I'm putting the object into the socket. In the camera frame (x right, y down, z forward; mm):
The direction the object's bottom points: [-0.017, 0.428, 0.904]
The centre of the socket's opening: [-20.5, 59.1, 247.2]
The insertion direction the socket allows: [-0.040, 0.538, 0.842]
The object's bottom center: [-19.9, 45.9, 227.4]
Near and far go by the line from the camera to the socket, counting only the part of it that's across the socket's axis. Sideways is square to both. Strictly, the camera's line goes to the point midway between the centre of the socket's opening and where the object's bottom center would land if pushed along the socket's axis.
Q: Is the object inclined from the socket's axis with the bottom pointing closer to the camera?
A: no
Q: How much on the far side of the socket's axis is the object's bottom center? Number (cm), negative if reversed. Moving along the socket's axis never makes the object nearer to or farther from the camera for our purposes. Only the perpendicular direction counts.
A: +0.1
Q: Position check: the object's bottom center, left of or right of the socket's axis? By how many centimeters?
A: 0.0 cm
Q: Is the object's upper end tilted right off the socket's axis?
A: no
